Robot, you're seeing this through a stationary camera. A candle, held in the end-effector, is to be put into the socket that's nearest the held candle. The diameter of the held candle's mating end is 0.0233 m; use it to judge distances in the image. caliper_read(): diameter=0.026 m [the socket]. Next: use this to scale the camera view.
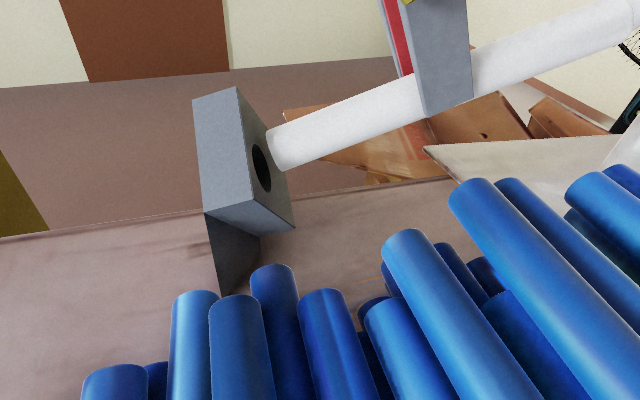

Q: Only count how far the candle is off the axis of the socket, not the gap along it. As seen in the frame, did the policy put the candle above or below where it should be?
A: Above
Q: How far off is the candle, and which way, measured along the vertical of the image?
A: 6.7 mm toward the top
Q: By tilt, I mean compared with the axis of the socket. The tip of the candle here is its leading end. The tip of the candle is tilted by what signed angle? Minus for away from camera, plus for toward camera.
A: +3°
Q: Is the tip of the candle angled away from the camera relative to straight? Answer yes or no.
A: no
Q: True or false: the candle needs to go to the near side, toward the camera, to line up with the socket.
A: True
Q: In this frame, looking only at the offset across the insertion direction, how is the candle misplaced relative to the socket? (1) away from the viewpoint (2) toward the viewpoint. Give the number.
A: 1
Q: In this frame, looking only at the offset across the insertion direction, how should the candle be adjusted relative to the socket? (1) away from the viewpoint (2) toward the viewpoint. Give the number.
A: 2
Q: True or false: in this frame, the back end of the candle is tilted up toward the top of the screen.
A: True
